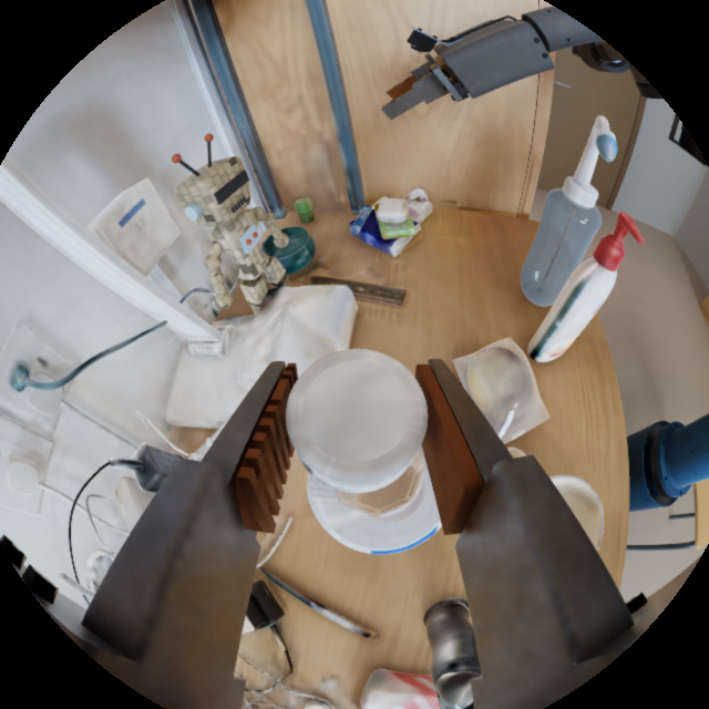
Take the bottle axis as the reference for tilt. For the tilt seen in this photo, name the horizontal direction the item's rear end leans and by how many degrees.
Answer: Right, 8.2°

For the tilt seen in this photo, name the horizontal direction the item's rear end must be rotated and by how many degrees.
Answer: Left, 8.2°

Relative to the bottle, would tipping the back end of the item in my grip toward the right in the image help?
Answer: No

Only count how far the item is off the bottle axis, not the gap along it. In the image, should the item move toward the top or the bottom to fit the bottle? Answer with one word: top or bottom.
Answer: bottom

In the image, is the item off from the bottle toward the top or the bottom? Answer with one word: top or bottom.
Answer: top

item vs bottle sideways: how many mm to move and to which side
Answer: 3.9 mm, right
